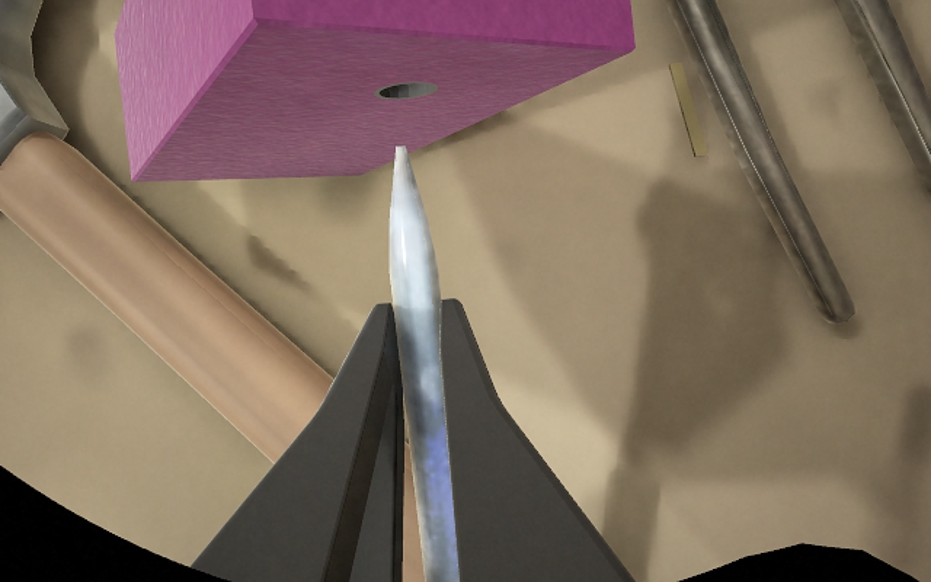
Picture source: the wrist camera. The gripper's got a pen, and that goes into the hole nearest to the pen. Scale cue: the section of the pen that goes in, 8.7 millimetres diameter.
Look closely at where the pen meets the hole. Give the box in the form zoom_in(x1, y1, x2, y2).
zoom_in(300, 10, 650, 360)
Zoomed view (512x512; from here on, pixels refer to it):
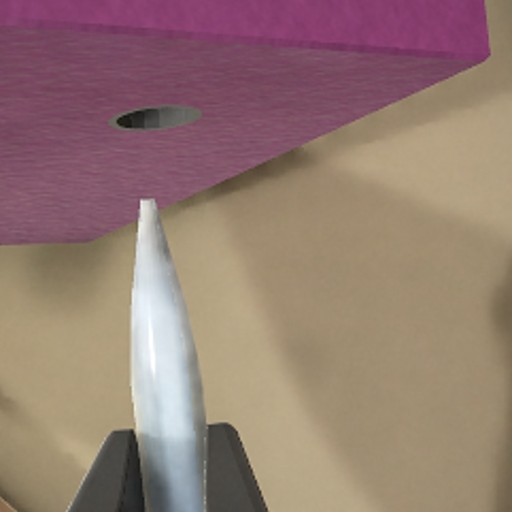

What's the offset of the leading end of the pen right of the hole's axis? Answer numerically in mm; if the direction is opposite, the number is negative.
-2.0

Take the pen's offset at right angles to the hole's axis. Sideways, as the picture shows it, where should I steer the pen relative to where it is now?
Further right

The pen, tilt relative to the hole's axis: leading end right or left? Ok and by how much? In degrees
right, 1°

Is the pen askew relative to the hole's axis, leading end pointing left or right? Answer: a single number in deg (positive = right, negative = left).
1

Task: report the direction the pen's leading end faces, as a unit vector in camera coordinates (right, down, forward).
[-0.08, -0.96, -0.28]

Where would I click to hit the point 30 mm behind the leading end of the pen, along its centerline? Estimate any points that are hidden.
[173, 440]

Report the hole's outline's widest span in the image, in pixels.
78 px

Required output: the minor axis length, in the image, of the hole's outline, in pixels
20 px

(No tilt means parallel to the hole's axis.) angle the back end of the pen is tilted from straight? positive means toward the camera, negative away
-16°

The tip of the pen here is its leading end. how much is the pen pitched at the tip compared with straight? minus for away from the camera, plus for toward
+16°

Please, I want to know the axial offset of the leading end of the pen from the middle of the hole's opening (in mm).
9.9 mm

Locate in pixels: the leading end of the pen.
[147, 199]

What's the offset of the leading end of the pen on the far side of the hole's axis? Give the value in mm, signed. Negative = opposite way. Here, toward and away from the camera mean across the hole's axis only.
-2.1

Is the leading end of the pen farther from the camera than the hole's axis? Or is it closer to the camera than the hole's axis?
closer

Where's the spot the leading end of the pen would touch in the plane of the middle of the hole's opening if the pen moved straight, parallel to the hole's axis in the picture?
[138, 115]

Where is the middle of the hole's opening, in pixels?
[155, 118]

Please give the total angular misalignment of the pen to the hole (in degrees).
16°

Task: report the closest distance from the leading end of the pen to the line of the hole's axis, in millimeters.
2.9 mm
